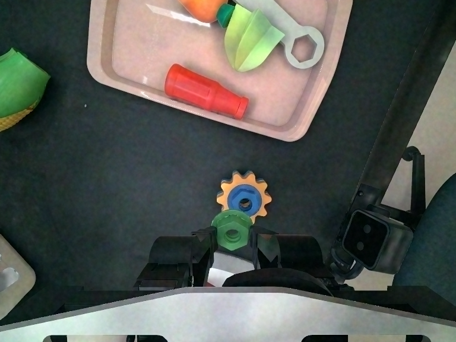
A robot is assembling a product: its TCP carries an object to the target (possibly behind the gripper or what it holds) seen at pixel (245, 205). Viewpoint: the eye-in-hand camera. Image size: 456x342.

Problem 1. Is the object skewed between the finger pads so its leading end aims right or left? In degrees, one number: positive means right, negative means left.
-1
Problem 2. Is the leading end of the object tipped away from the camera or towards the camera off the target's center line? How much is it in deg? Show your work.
Leading end at (232, 227)
10 mm back along its center line: (232, 234)
If it were straight, that would be at (232, 232)
The difference has a component of 2.1 px away from the camera
At about 1.21 px/mm, that's 2.1 / 1.21 = 1.7 mm
Its tail end leans asin(1.7 / 10) = 10° that way, so its leading end points towards the camera
=> 10 deg towards
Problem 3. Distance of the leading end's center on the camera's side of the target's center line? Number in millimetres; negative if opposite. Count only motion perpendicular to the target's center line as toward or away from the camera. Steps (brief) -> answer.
Leading end at (232, 227), target at (245, 205)
Gap along the axis ≈ 29.8 mm
Pushed straight on, it lands at (231, 213)
Its miss has a component of 6.5 px away from the camera
Scale that way ≈ 1.01 px/mm
Offset = 6.5 / 1.01 = 6.4 mm
=> -6.4
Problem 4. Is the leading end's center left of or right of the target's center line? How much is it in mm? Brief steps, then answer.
Leading end at (232, 227), target at (245, 205)
Gap along the axis ≈ 29.8 mm
Pushed straight on, it lands at (231, 213)
Its miss has a component of 15.6 px left
Scale that way ≈ 1.06 px/mm
Offset = 15.6 / 1.06 = 14.7 mm
=> 14.7 mm left
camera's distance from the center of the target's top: 21.8 cm
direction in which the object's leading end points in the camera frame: [-0.01, -0.35, 0.94]
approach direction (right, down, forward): [-0.01, -0.18, 0.98]
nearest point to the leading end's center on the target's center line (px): (248, 216)
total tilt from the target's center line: 10 deg
